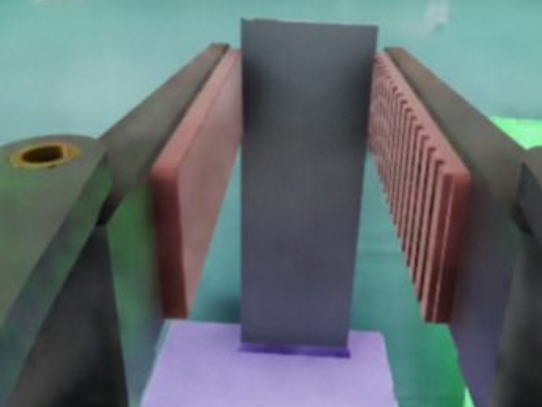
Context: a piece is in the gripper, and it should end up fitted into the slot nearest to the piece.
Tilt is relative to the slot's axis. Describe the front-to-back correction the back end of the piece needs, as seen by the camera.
Leaning away from the camera
